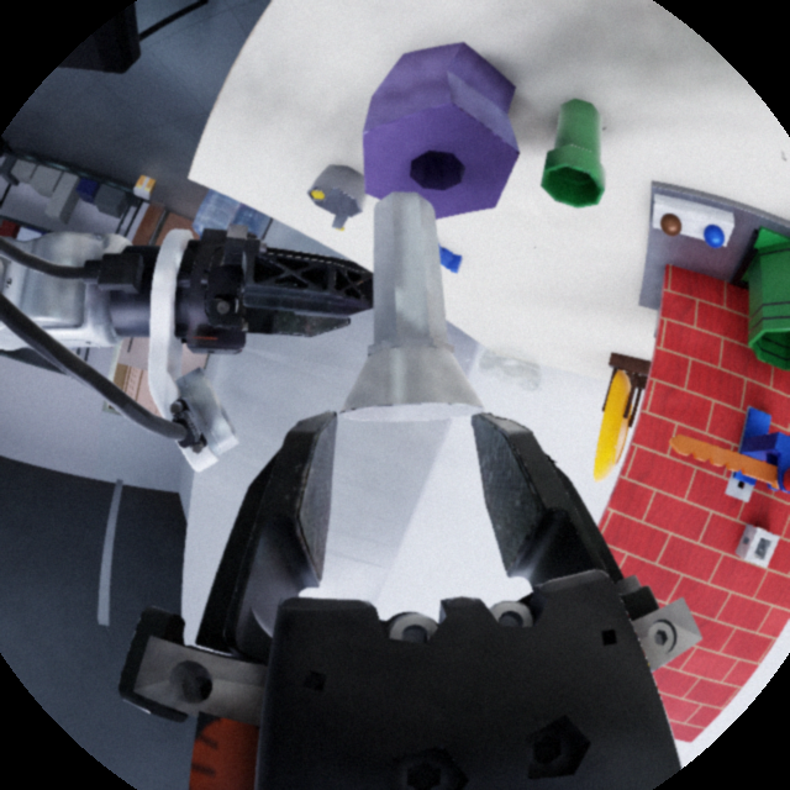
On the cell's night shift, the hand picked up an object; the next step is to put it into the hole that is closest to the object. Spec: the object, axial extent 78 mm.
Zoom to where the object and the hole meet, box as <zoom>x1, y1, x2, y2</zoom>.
<zoom>240, 70, 570, 400</zoom>
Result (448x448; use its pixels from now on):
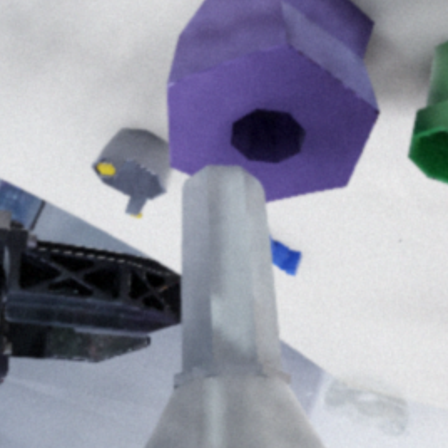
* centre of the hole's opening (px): (267, 137)
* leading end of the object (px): (221, 189)
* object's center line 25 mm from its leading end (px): (225, 259)
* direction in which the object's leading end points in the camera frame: [-0.03, -0.99, 0.17]
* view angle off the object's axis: 48°
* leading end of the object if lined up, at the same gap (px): (268, 196)
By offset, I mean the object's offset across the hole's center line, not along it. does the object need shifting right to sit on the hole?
yes
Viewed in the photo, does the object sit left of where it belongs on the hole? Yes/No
Yes
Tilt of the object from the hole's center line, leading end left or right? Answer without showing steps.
left
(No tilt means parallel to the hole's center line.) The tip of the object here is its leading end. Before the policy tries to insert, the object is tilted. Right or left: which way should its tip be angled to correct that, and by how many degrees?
Right, 5 degrees
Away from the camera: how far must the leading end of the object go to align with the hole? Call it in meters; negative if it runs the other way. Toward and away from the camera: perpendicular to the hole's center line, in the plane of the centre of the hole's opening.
0.003
